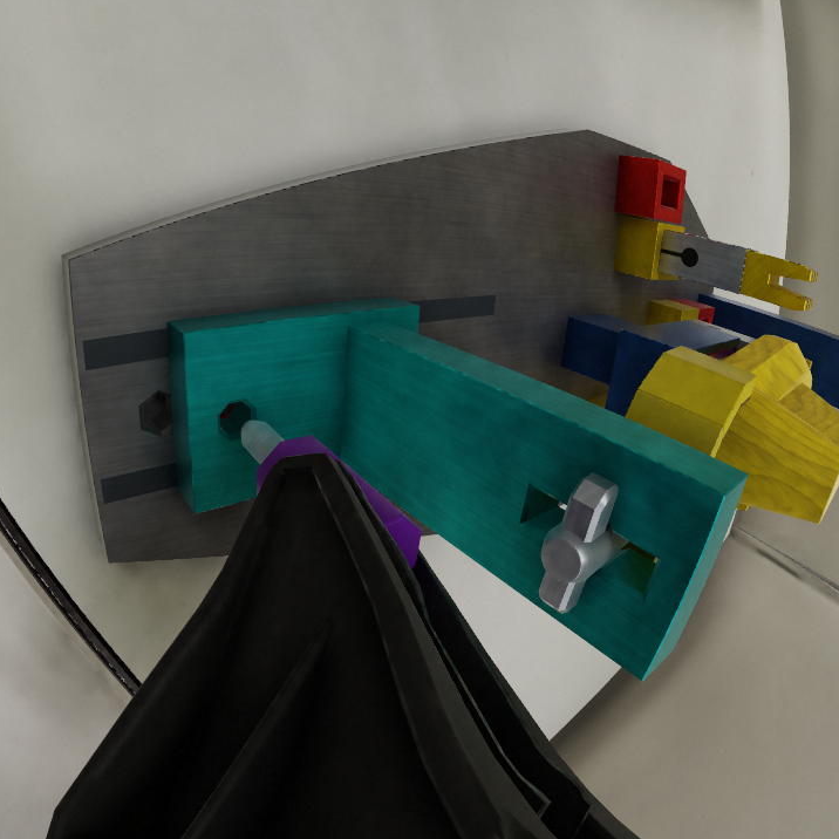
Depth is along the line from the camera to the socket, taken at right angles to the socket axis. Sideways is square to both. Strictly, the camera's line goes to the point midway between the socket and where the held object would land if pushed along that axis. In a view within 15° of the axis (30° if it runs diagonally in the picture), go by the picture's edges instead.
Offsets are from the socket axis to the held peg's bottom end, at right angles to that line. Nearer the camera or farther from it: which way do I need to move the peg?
Farther from it.
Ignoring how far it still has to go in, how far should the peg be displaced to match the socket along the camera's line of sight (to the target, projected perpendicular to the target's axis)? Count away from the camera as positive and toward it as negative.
+3.3 mm
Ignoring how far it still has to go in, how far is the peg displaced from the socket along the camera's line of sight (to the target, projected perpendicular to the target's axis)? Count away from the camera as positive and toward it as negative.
-3.3 mm
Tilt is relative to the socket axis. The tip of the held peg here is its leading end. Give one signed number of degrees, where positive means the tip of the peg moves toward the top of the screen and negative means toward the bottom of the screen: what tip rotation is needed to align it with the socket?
-3
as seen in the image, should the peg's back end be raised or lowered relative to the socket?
it should be raised.
